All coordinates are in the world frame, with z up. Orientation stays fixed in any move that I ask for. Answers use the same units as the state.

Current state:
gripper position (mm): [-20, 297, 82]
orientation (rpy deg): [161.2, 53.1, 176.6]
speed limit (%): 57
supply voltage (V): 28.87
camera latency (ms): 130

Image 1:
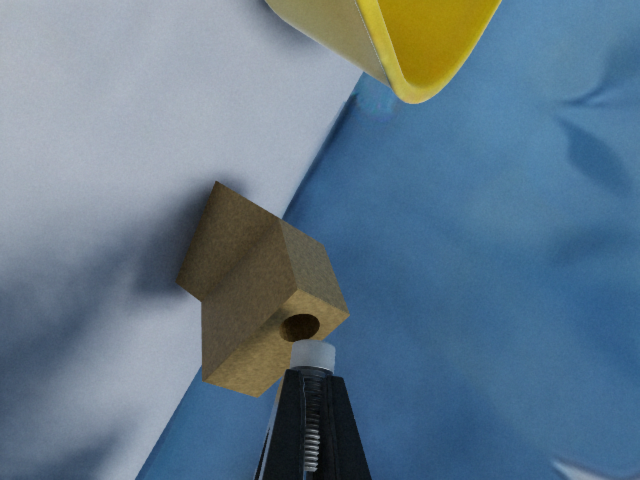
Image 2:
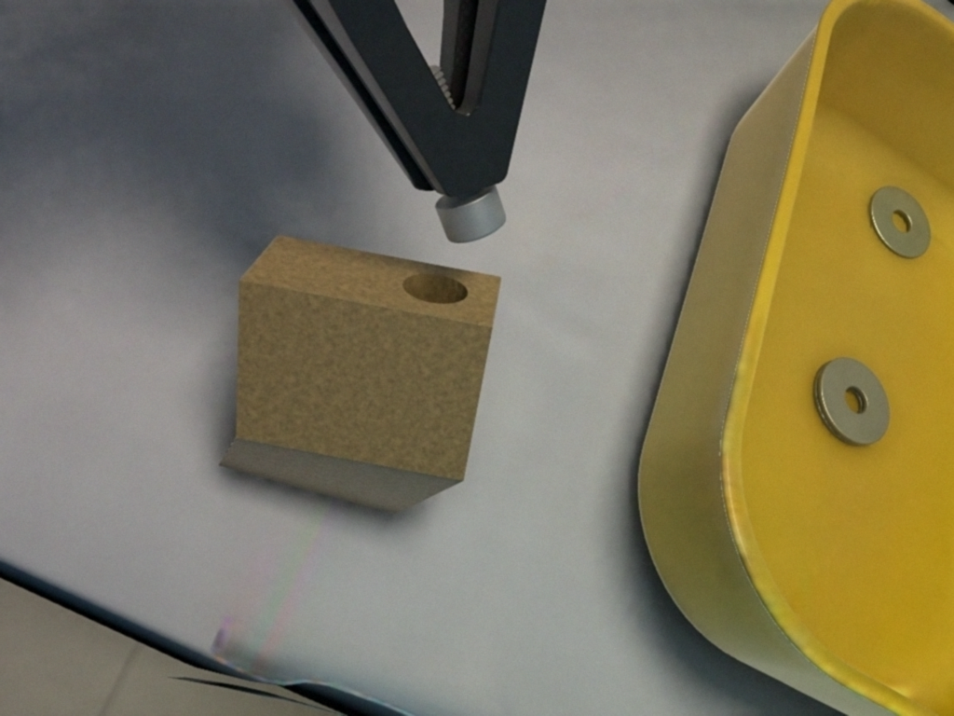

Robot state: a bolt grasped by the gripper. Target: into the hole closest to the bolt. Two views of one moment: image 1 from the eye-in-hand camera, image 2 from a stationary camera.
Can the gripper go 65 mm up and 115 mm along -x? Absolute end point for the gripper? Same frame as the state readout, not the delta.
[-135, 297, 147]
